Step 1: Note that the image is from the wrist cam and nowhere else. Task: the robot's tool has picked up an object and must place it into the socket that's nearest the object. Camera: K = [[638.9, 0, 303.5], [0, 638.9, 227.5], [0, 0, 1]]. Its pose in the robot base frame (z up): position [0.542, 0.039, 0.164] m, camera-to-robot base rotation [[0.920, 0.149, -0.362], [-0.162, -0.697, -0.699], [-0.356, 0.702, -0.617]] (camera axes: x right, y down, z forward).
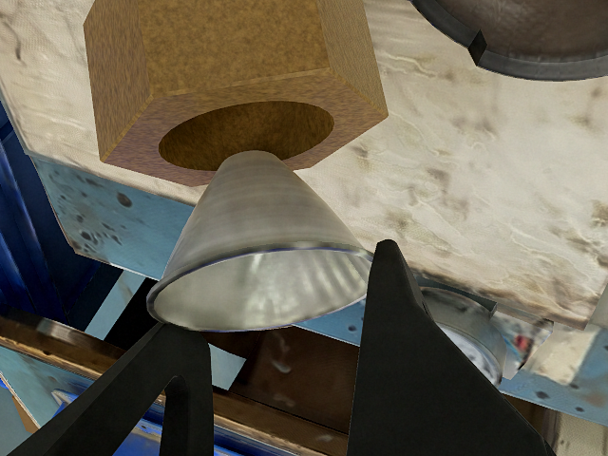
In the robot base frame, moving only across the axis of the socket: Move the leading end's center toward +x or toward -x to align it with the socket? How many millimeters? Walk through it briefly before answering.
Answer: Move to the right ≈ 0.5 mm, along [0.86, -0.08, -0.51]
Move away from the viewer ≈ -10.8 mm, along [-0.34, -0.83, -0.44]
x: 0.5 × 0.86 + -10.8 × -0.34 = 4.1 mm
So: +x, 4.1 mm
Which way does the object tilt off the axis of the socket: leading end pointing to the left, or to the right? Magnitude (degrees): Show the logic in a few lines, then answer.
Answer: Leading end at (249, 166)
30 mm back along its center line: (268, 291)
If it were straight, that would be at (272, 296)
The difference has a component of 3.7 px to the left
At about 4.73 px/mm, that's 3.7 / 4.73 = 0.8 mm
Its back end leans asin(0.8 / 30) = 2° that way, so its leading end points to the right
So: Right, 2°
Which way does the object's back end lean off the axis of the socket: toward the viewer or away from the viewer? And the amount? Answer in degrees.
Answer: Toward, 12°
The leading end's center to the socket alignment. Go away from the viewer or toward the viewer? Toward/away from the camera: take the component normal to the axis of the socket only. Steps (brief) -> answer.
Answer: Leading end at (249, 166), socket at (247, 140)
Gap along the axis ≈ 2.3 mm
Pushed straight in, it lands at (248, 157)
Its miss has a component of 17.1 px away from the viewer
Scale that way ≈ 1.58 px/mm
Offset = 17.1 / 1.58 = 10.8 mm
So: Toward
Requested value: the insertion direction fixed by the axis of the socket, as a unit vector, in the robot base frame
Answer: [-0.39, 0.55, -0.74]
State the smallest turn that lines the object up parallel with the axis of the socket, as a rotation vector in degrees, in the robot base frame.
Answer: [10, 0, -5]
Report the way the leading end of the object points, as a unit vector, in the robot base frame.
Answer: [-0.43, 0.37, -0.83]
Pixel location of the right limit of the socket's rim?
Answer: (334, 125)
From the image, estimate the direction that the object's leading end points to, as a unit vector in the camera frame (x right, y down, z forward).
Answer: [-0.16, -0.90, 0.41]
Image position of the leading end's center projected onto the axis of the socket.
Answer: (249, 150)
